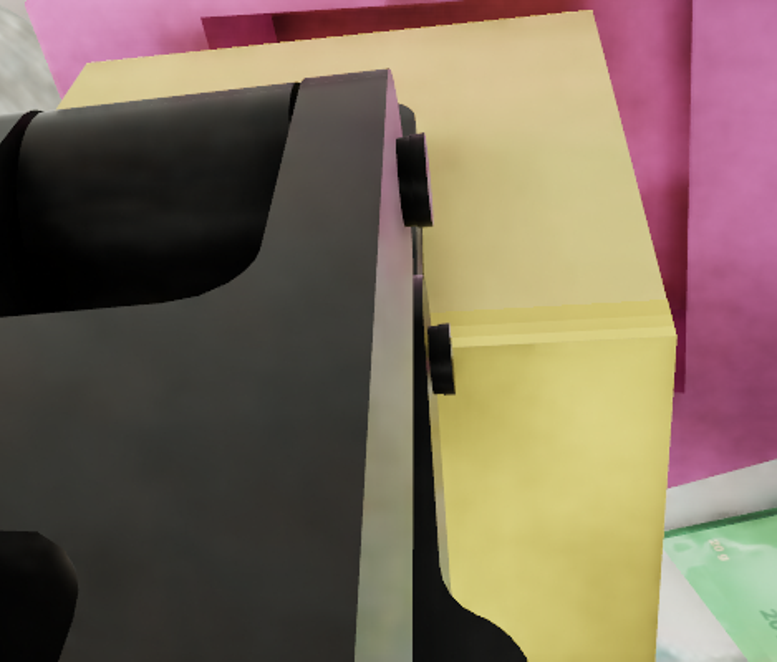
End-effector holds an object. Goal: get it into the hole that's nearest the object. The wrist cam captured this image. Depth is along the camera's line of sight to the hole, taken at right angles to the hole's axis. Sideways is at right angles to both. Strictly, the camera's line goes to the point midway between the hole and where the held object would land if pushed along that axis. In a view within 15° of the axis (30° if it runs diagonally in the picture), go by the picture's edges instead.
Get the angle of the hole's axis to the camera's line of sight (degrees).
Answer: 36°
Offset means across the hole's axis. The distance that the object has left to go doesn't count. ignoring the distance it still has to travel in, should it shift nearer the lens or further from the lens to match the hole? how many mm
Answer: nearer the lens, 6.6 mm
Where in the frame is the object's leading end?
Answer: (364,245)
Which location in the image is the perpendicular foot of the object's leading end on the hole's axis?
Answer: (440,247)
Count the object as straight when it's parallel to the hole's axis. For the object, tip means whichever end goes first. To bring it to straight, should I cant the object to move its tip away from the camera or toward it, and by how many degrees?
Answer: Tip toward the camera, 6°
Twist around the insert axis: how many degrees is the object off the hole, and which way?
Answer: 2°, clockwise
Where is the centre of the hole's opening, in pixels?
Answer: (454,216)
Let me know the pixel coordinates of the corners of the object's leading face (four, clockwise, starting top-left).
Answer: (86,63), (592,8), (591,394), (201,413)
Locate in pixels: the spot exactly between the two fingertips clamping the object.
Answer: (364,389)
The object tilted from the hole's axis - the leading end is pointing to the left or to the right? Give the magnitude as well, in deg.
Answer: left, 12°
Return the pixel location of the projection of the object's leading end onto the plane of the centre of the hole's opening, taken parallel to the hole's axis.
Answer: (381,215)
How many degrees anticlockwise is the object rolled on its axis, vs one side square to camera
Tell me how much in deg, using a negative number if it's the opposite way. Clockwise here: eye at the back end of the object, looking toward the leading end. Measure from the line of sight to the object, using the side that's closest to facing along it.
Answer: 15
